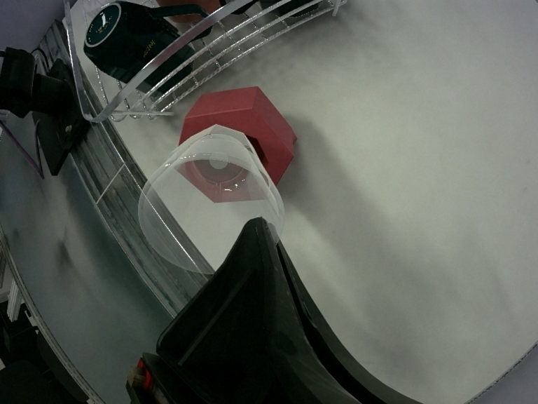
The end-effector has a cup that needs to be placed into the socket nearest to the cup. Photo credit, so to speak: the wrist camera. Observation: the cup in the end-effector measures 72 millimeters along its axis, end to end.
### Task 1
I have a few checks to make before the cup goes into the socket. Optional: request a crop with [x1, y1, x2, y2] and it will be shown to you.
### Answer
[80, 50, 310, 280]
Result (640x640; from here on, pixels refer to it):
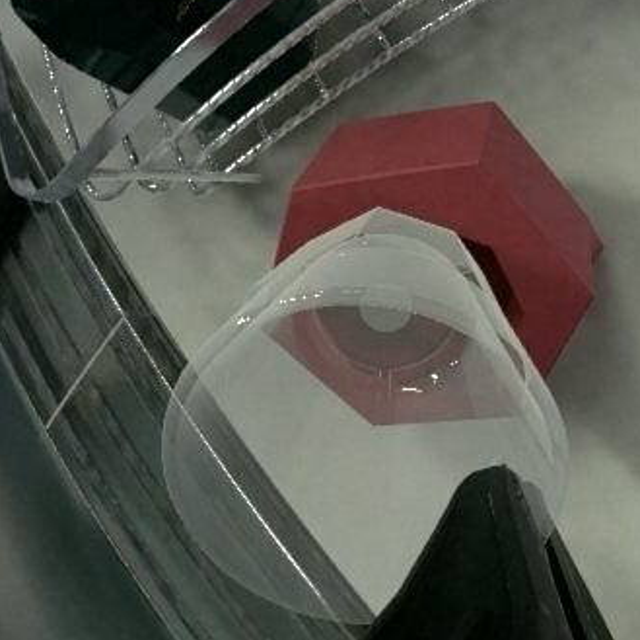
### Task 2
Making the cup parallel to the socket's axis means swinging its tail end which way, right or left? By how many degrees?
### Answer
left, 4 degrees
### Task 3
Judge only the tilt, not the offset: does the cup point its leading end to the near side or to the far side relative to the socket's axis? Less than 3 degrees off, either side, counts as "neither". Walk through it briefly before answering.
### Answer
Leading end at (386, 302)
50 mm back along its center line: (370, 412)
If it were straight, that would be at (338, 454)
The difference has a component of 42.9 px to the near side
At about 3.7 px/mm, that's 42.9 / 3.7 = 11.6 mm
Its tail end leans asin(11.6 / 50) = 13° that way, so its leading end points to the far side
Answer: far side
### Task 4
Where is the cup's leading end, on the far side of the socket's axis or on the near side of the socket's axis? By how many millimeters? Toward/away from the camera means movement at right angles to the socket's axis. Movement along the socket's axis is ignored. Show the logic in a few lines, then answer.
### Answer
Leading end at (386, 302), socket at (416, 312)
Gap along the axis ≈ 10.6 mm
Pushed straight in, it lands at (394, 279)
Its miss has a component of 25.9 px to the near side
Scale that way ≈ 3.18 px/mm
Offset = 25.9 / 3.18 = 8.1 mm
Answer: near side, 8.1 mm
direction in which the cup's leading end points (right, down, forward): [-0.11, -0.54, 0.83]
